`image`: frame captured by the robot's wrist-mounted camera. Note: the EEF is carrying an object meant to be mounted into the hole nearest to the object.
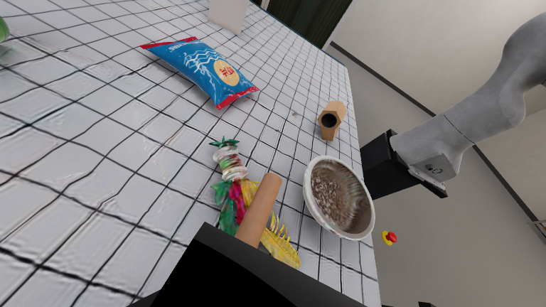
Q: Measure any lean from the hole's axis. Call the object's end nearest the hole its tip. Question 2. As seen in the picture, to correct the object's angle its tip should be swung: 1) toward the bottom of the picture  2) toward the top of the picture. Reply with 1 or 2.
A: 1
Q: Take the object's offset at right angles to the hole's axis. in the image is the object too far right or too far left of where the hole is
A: too far left
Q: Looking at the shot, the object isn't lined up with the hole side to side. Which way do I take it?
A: Right
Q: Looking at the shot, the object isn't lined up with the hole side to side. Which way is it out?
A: Left
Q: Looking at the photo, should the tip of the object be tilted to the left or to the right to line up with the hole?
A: To the right.
